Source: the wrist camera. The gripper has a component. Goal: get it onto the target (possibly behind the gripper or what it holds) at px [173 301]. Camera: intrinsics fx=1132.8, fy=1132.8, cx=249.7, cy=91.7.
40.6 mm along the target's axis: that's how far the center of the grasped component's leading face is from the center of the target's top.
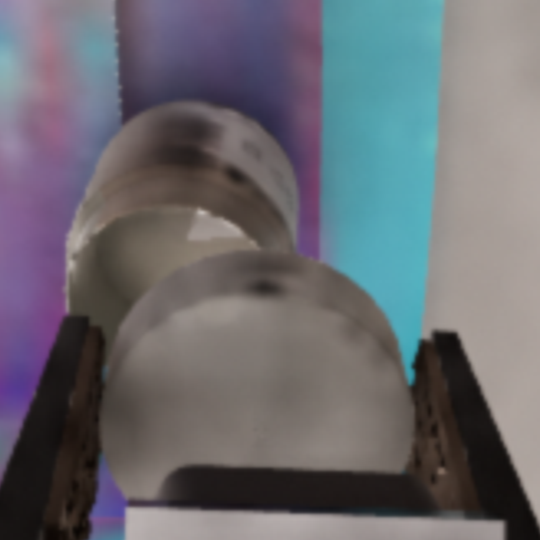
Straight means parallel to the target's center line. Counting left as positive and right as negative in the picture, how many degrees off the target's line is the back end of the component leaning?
-3°
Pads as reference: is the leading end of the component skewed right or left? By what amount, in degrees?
0°
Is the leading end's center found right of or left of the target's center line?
right
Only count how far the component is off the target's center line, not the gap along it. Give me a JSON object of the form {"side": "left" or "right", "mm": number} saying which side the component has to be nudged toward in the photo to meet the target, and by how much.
{"side": "left", "mm": 17}
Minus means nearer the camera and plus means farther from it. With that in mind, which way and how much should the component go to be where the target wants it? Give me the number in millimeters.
+13 mm
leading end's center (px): (255, 377)
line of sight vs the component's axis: 34°
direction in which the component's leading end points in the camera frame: [-0.01, -0.34, 0.94]
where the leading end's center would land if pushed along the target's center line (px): (265, 258)
